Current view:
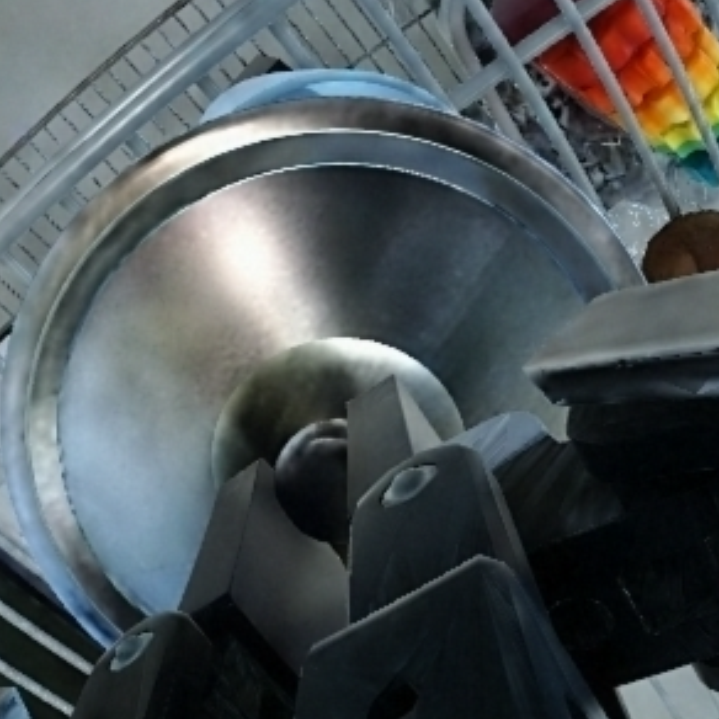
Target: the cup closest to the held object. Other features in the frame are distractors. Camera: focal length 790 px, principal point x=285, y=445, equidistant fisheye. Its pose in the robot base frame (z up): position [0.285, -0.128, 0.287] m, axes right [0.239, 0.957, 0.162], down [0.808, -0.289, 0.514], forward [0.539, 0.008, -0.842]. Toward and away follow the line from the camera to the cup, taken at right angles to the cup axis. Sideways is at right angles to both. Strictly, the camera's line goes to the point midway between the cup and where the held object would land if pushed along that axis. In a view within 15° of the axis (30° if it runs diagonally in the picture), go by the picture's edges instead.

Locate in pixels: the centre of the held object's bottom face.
x=339, y=452
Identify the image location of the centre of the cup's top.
x=343, y=242
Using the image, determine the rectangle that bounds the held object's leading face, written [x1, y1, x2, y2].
[49, 148, 625, 688]
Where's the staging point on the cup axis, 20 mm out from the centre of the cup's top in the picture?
x=381, y=289
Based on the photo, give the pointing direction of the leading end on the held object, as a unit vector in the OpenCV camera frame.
[0.04, -0.35, 0.93]
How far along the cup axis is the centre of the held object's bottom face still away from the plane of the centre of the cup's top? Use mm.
13.3 mm
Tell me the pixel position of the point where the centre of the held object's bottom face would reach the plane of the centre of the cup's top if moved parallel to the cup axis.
x=320, y=408
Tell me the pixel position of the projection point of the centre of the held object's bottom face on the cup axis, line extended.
x=366, y=272
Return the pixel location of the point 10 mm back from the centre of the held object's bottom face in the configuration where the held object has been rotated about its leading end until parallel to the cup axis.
x=355, y=492
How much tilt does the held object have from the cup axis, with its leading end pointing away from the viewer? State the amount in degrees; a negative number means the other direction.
15
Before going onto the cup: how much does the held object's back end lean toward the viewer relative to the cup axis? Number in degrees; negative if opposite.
15
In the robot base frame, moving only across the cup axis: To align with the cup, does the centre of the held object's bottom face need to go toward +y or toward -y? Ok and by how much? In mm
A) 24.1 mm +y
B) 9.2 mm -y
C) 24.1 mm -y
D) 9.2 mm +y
D
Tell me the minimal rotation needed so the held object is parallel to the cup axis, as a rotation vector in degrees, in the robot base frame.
[-9, 13, 0]
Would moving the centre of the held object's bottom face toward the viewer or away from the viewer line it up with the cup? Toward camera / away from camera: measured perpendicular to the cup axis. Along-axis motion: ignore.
Toward
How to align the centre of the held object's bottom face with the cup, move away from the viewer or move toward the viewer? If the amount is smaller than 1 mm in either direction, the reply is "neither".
Toward
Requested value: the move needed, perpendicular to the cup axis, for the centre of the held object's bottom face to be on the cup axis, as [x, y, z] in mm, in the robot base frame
[-25.4, 9.2, 0.0]
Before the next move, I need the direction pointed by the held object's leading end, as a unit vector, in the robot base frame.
[0.23, 0.15, -0.96]
